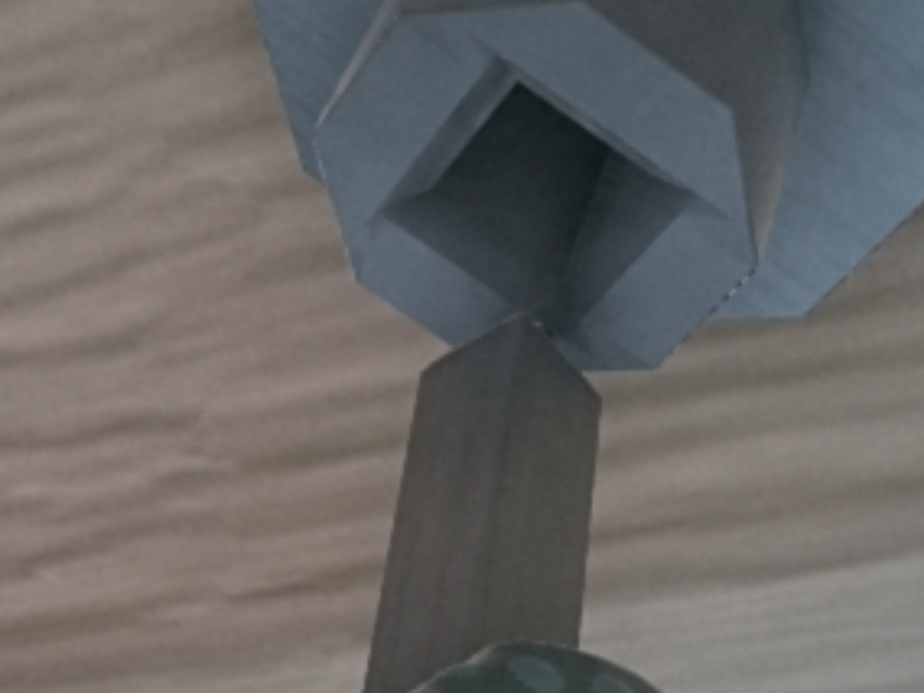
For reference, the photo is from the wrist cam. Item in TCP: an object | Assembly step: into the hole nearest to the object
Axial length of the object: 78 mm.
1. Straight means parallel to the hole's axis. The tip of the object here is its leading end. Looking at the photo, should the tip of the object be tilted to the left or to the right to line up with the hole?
To the right.

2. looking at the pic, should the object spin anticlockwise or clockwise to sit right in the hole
anticlockwise

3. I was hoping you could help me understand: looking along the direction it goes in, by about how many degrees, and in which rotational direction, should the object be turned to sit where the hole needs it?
19° counterclockwise

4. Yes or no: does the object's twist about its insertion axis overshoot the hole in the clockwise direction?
Yes

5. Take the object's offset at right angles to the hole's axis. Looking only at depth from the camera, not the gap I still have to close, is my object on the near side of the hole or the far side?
It's on the far side.

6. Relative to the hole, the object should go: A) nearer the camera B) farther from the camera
A

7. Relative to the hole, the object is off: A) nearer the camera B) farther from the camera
B
